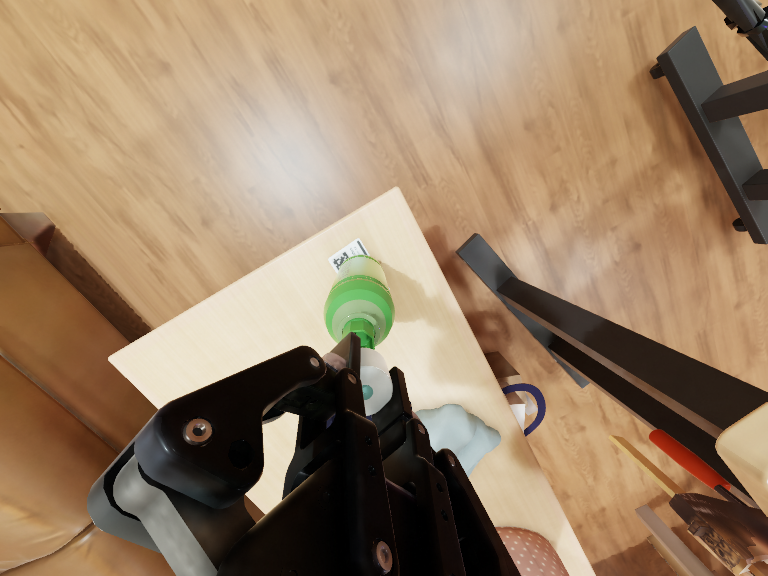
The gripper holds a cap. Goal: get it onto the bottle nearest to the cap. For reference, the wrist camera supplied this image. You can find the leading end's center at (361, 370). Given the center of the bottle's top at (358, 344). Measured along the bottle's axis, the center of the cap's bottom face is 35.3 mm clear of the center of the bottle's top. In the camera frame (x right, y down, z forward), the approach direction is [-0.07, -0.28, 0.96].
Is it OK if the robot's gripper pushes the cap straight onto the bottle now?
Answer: Not yet. Swing the cap's back end 5° left, pivoting on its leading end. Shift the cap 2.6 mm left and 2.5 mm away from the camera. Then guide it straight on.
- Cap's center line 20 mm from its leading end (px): (364, 391)
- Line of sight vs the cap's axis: 32°
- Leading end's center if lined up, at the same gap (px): (357, 373)
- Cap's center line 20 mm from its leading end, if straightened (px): (361, 392)
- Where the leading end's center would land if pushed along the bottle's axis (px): (362, 341)
